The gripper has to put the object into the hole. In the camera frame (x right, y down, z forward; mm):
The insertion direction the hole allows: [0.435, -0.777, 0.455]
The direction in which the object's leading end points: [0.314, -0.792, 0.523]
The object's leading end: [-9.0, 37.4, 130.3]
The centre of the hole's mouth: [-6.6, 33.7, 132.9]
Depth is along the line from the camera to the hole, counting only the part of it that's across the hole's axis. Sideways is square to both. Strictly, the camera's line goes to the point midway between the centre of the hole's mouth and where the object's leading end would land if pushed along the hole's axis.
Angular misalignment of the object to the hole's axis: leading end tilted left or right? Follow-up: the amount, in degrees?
6.8 degrees left
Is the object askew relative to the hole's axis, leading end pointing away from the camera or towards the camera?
Away
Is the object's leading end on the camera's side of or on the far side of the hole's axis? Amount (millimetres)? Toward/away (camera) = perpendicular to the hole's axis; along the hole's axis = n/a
0.3 mm to the camera's side
